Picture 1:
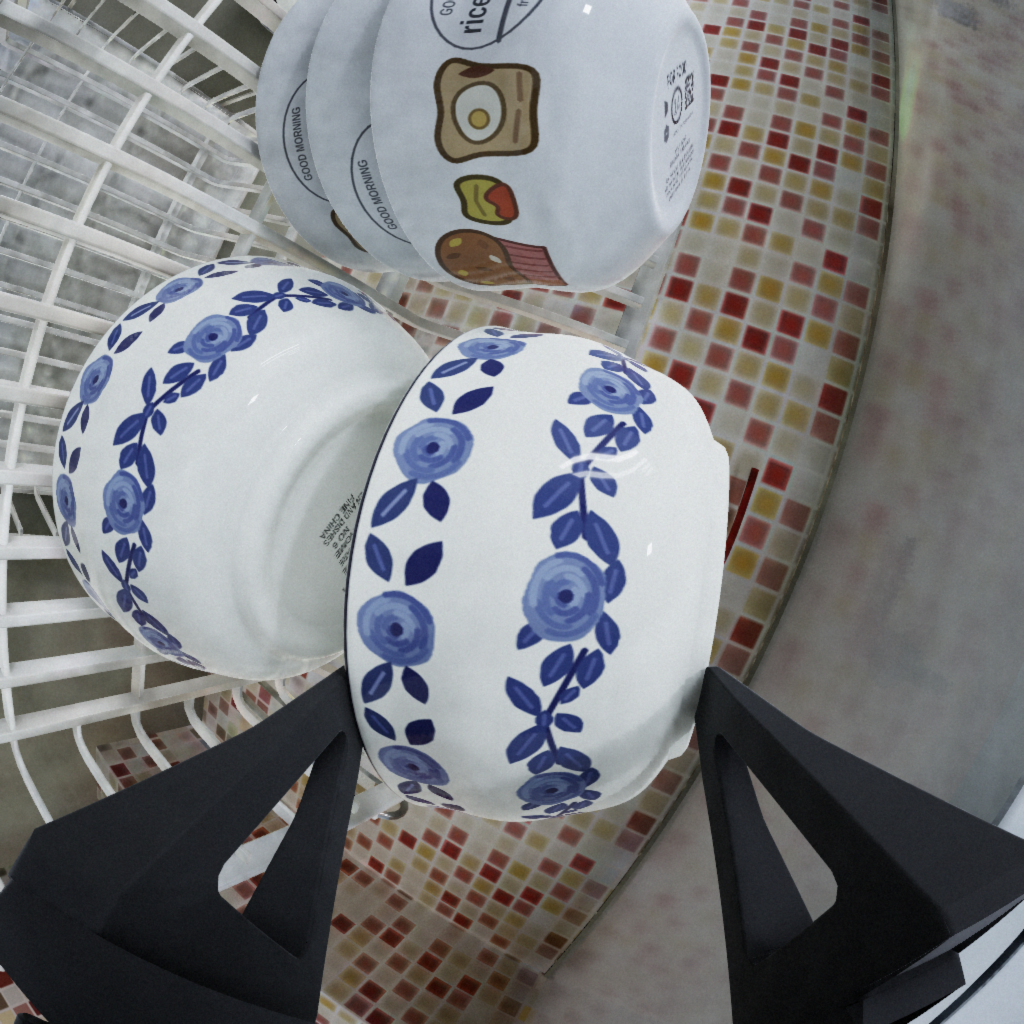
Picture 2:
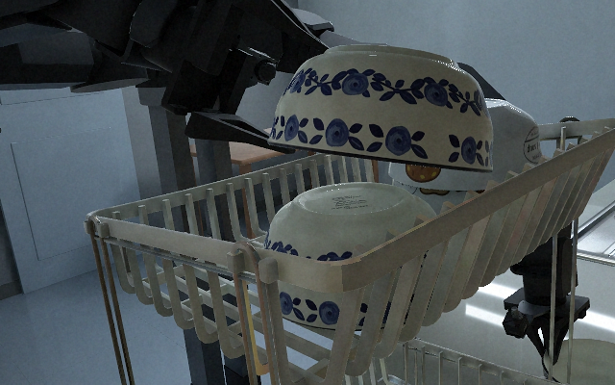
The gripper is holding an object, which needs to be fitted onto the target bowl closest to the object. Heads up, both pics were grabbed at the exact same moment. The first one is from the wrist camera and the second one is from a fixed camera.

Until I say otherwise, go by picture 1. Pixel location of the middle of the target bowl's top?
(368, 531)
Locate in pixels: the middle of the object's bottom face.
(495, 571)
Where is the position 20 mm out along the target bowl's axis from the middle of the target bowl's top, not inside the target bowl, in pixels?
(419, 557)
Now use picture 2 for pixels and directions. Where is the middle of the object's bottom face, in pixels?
(376, 158)
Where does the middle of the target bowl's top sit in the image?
(351, 197)
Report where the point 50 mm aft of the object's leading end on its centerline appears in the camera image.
(386, 86)
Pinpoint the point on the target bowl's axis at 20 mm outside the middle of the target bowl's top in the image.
(349, 171)
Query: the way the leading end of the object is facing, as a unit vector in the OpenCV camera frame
[-0.12, 0.99, 0.10]
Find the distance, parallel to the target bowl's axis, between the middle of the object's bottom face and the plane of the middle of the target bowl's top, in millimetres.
33 mm
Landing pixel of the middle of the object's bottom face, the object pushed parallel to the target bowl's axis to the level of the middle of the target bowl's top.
(378, 203)
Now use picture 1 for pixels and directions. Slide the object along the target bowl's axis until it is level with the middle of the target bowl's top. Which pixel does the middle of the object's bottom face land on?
(415, 533)
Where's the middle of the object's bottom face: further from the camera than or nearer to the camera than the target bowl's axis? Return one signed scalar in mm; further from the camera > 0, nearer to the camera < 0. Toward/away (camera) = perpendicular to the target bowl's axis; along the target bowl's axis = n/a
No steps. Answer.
27
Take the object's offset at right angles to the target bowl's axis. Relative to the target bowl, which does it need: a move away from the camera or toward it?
toward
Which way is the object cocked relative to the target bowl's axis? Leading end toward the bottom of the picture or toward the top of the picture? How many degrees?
down, 15 degrees
